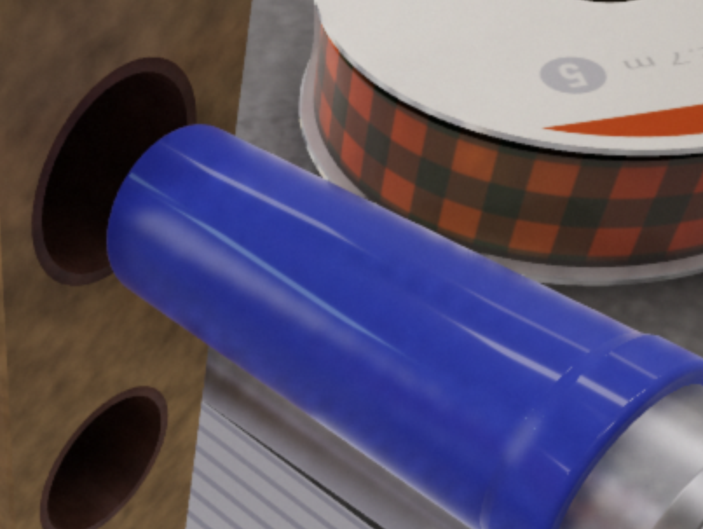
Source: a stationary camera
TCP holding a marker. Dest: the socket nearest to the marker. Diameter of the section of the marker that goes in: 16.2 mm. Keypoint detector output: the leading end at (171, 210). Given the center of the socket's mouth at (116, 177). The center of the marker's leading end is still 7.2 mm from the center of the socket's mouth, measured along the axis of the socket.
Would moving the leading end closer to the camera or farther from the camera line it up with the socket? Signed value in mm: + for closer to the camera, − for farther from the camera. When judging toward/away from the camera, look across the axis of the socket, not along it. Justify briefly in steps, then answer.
Leading end at (171, 210), socket at (116, 177)
Gap along the axis ≈ 7.2 mm
Pushed straight in, it lands at (114, 177)
Its miss has a component of 1.6 px closer to the camera
Scale that way ≈ 6.15 px/mm
Offset = 1.6 / 6.15 = 0.3 mm
=> -0.3
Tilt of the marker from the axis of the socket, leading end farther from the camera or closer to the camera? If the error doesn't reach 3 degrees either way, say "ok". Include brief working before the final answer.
If it were straight, the marker would be seen about 58° from end-on
It's seen about 49° from end-on
Its tail end leans 58 - 49 = 9° closer to the camera, so its leading end points farther from the camera
=> farther
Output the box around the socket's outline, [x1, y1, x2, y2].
[42, 71, 187, 273]
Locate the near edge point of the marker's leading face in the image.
(119, 180)
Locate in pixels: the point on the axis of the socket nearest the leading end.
(173, 209)
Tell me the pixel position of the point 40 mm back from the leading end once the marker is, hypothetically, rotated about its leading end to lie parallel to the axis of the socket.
(568, 435)
